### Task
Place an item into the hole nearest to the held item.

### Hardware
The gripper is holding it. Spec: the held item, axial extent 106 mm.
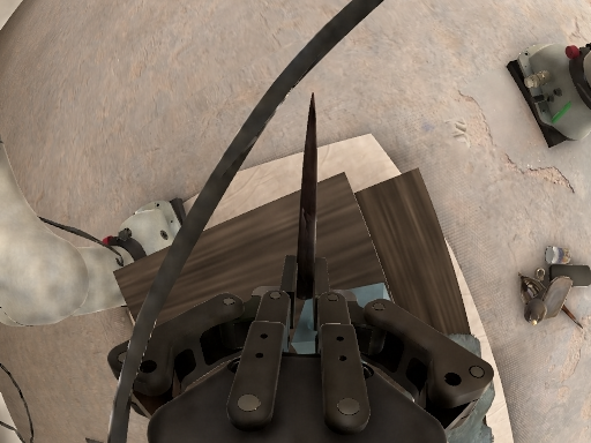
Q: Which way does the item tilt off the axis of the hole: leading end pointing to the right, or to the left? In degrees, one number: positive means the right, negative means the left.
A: -25
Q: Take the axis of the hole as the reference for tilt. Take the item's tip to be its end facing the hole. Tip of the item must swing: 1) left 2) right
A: 2
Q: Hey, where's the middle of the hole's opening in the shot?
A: (318,320)
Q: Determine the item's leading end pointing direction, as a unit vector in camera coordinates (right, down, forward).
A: [-0.03, 0.91, 0.41]
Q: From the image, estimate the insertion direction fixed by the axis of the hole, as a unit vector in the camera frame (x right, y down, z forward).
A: [0.41, 0.83, 0.37]
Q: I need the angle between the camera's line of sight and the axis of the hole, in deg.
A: 49
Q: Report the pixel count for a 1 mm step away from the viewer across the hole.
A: 1.1
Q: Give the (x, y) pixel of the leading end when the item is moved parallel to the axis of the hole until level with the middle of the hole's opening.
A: (318,320)
